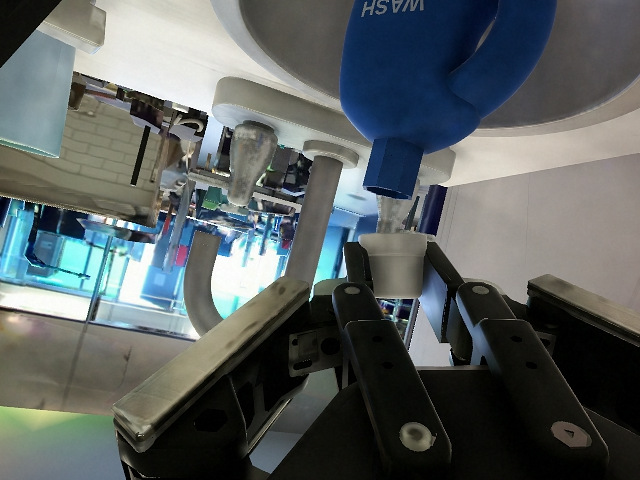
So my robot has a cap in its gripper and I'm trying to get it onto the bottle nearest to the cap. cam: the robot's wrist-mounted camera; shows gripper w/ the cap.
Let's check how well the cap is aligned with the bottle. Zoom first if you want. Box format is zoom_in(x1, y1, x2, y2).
zoom_in(360, 170, 520, 330)
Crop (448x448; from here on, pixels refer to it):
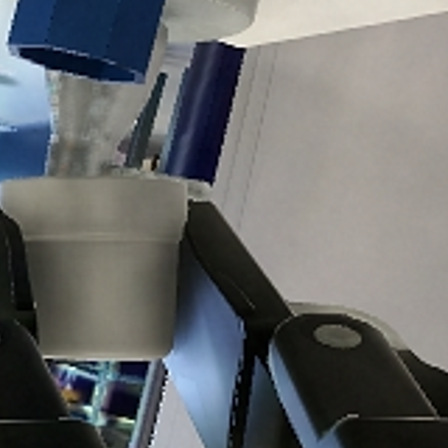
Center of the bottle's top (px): (76, 65)
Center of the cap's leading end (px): (90, 183)
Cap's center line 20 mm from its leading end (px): (90, 333)
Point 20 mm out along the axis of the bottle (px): (41, 208)
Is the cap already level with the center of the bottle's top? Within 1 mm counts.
No
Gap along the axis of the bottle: 15.2 mm
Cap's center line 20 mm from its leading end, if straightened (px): (55, 328)
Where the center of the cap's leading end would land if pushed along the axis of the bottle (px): (117, 74)
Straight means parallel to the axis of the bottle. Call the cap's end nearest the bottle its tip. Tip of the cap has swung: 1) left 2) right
1
